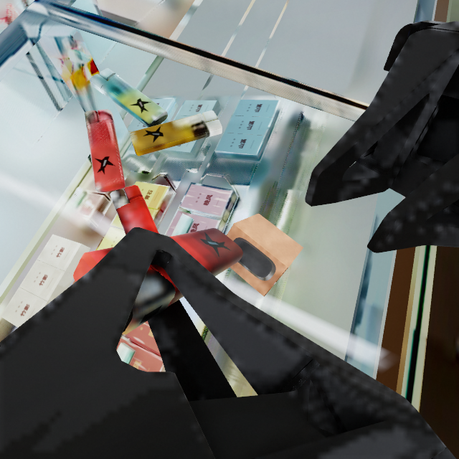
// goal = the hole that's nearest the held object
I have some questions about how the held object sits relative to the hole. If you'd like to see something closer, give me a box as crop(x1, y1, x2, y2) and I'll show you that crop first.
crop(80, 160, 330, 410)
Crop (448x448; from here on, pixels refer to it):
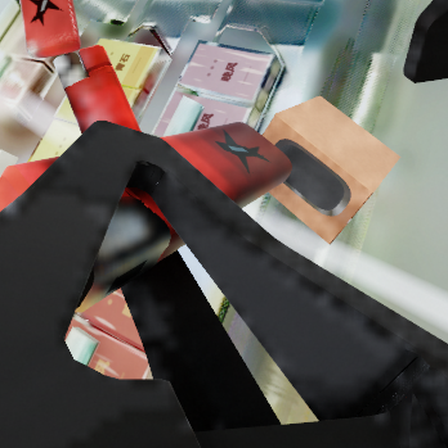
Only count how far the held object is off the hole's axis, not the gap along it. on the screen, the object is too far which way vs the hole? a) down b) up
b
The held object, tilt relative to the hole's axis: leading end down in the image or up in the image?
down
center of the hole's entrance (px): (307, 177)
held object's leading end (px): (260, 151)
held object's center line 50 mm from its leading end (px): (164, 188)
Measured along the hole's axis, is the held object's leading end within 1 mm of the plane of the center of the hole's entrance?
no
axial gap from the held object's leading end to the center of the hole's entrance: 0.015 m
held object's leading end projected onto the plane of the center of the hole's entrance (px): (281, 140)
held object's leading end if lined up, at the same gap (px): (288, 192)
